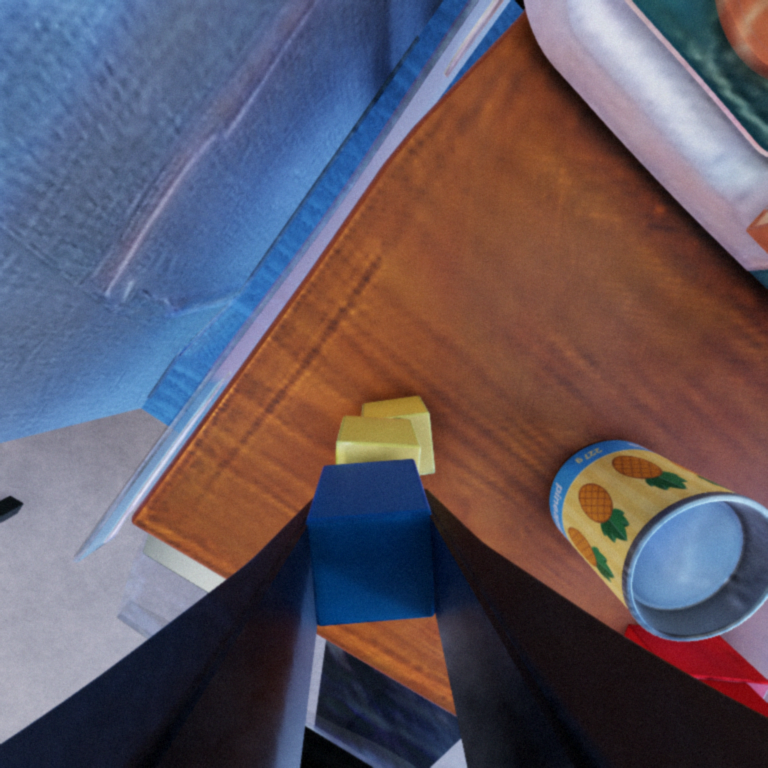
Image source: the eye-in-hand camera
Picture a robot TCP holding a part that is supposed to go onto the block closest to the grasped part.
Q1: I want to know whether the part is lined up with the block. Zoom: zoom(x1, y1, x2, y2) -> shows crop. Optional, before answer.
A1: zoom(220, 400, 460, 640)
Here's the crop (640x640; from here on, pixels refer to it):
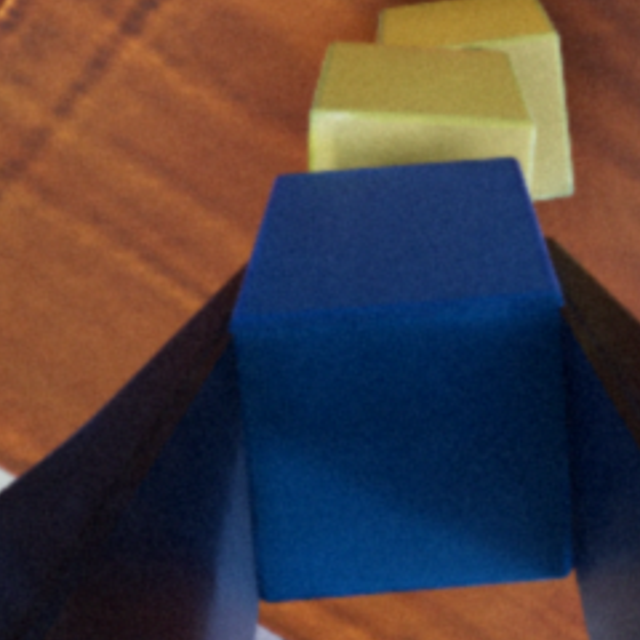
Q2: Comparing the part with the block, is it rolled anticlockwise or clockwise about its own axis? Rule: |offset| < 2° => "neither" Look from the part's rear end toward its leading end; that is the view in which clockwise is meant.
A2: anticlockwise
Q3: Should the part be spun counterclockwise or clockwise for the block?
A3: Clockwise
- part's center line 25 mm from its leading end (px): (407, 425)
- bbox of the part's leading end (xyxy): [273, 153, 529, 395]
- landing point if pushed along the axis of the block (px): (405, 239)
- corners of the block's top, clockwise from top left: (307, 110), (538, 117), (522, 334), (304, 331)
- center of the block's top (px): (418, 226)
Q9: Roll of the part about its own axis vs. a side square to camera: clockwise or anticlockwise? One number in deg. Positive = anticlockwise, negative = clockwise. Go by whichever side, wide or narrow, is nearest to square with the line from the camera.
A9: 3
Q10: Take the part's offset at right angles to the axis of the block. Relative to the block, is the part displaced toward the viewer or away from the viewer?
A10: Away from the viewer
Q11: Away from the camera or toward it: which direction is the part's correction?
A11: Toward the camera.
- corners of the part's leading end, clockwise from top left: (273, 172), (518, 153), (529, 376), (297, 395)
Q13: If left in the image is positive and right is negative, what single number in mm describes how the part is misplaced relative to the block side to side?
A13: +2 mm
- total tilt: 1°
